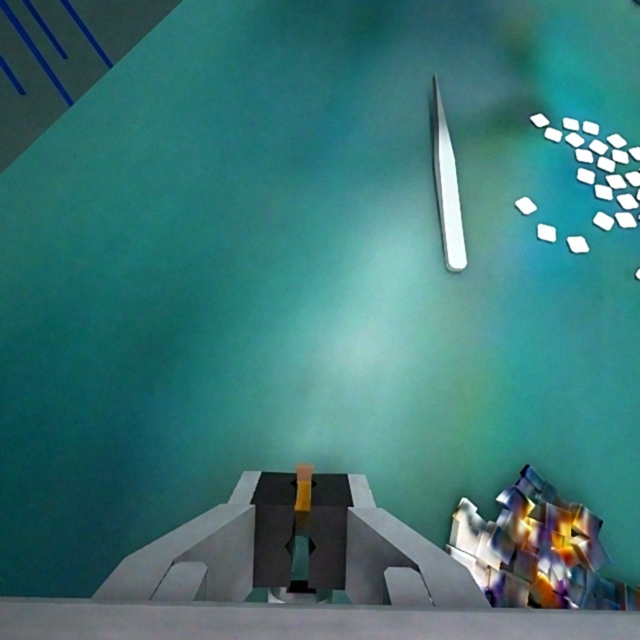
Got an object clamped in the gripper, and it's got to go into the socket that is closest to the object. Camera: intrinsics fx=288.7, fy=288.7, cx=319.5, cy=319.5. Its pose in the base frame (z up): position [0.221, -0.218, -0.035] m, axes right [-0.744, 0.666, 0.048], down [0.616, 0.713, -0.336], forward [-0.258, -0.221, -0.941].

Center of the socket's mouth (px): [301, 586]
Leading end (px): [302, 529]
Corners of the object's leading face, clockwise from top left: [293, 523], [312, 524], [312, 536], [292, 535]
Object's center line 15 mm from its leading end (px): [304, 476]
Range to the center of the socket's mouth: 10.0 cm
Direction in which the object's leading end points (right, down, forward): [-0.03, 1.00, 0.06]
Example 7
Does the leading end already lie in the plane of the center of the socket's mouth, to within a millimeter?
No
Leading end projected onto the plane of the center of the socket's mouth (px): [300, 586]
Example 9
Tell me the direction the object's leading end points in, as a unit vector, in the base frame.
[0.62, 0.68, -0.39]
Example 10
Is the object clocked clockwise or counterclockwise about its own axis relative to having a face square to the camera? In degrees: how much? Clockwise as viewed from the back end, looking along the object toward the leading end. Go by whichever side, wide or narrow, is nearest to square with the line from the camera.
Clockwise, 1.9°
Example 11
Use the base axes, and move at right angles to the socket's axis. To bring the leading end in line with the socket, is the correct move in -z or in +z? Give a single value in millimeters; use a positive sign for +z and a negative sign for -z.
0.2
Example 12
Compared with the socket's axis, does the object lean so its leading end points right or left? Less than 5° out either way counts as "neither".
neither
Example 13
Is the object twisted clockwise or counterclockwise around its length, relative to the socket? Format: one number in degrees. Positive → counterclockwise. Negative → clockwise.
-2.0
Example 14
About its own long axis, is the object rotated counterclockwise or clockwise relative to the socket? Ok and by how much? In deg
Clockwise, 2.0°
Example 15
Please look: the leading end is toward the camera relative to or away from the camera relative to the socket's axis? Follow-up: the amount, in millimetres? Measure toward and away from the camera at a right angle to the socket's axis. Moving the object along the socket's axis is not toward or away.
Away, 0.2 mm
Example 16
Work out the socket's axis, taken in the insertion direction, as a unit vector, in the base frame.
[0.69, 0.72, 0.00]
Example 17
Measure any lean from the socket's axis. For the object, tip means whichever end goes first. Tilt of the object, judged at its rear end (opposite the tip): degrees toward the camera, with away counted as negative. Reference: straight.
23.0°
